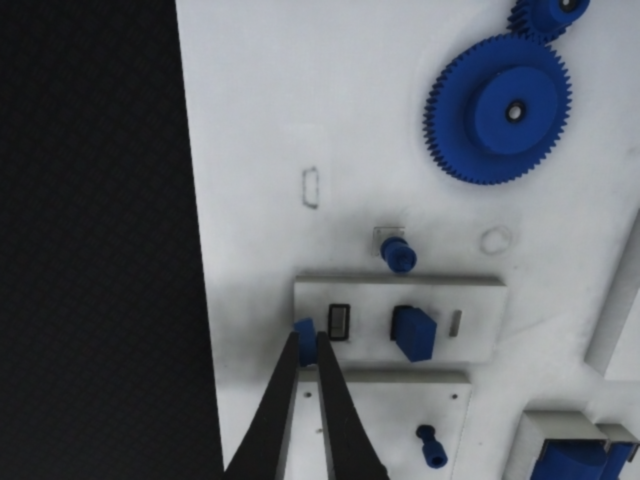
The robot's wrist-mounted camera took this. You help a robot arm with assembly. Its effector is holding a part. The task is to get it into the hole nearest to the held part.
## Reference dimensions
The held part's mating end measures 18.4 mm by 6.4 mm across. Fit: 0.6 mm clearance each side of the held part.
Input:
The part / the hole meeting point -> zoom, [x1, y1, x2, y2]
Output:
[220, 260, 360, 400]
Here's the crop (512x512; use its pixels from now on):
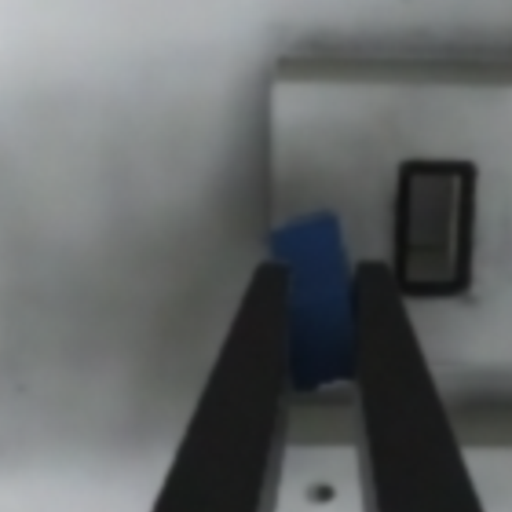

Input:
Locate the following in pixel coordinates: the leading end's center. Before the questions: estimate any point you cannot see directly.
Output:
(324, 276)

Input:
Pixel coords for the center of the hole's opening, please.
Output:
(433, 230)

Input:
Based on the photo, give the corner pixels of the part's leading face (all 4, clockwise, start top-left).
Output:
(287, 219), (330, 208), (360, 334), (317, 345)

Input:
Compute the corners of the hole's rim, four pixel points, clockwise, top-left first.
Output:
(410, 173), (461, 174), (454, 285), (405, 284)

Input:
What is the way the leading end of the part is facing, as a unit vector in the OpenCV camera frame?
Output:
[-0.03, 0.04, 1.00]

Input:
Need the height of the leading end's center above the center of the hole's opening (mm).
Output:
9.9 mm

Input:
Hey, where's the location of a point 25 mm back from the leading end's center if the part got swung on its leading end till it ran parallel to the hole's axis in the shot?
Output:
(319, 404)

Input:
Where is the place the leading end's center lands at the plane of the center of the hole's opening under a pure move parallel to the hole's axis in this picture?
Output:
(325, 236)

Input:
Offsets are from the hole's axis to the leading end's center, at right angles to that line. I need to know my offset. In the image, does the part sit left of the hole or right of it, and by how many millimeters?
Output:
Left of it, 16.4 mm

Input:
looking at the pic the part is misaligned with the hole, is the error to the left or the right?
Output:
to the left

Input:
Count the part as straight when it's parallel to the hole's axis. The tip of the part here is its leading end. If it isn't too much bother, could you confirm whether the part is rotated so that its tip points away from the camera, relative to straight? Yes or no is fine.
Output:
Yes

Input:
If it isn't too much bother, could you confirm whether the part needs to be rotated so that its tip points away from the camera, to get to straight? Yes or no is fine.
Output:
No

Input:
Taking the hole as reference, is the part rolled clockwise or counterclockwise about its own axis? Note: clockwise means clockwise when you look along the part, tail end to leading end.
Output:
counterclockwise

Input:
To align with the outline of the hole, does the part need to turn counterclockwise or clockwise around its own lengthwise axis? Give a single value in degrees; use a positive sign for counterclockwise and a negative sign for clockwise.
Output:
-15.0

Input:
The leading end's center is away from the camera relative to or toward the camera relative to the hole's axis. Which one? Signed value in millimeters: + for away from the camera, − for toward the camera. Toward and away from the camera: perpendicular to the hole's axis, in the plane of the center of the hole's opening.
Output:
0.3

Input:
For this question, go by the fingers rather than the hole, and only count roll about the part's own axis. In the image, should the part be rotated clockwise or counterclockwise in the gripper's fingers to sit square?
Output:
clockwise

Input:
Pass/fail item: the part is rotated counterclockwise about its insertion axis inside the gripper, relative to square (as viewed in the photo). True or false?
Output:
True

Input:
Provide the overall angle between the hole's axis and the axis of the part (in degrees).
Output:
19.7 degrees
